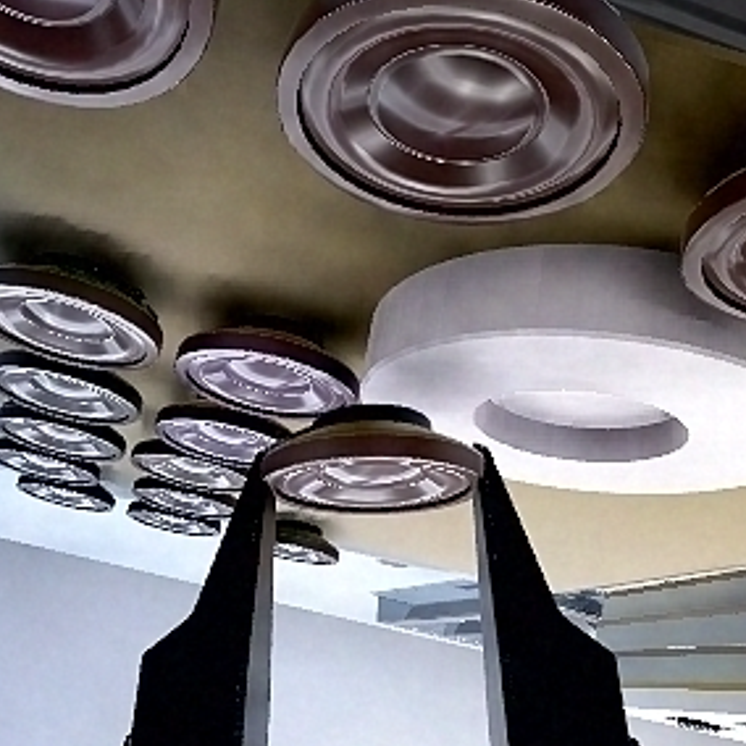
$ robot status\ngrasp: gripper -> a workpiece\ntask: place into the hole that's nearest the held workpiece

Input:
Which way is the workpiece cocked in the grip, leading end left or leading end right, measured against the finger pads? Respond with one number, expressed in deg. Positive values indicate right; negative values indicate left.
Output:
0

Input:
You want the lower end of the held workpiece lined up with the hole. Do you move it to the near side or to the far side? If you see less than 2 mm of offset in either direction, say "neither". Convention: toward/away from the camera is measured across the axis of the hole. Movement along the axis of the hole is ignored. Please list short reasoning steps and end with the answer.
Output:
Leading end at [371, 421], hole at [576, 429]
Gap along the axis ≈ 7.3 mm
Pushed straight in, it lands at [378, 377]
Its miss has a component of 26.6 px to the near side
Scale that way ≈ 2.26 px/mm
Offset = 26.6 / 2.26 = 11.8 mm
=> far side

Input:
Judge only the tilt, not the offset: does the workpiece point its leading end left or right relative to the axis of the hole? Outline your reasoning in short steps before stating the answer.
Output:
Leading end at [371, 421]
10 mm back along its center line: [372, 486]
If it were straight, that would be at [360, 485]
The difference has a component of 12.1 px right
At about 6.81 px/mm, that's 12.1 / 6.81 = 1.8 mm
Its back end leans asin(1.8 / 10) = 10° that way, so its leading end points left
=> left

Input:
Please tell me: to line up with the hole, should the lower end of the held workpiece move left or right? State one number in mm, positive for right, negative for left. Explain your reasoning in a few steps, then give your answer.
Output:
Leading end at [371, 421], hole at [576, 429]
Gap along the axis ≈ 7.3 mm
Pushed straight in, it lands at [378, 377]
Its miss has a component of 202.7 px left
Scale that way ≈ 6.55 px/mm
Offset = 202.7 / 6.55 = 30.9 mm
=> 30.9
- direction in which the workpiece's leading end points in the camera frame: [0.01, -0.93, 0.36]
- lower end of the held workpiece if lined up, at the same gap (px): [572, 473]
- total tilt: 10 degrees
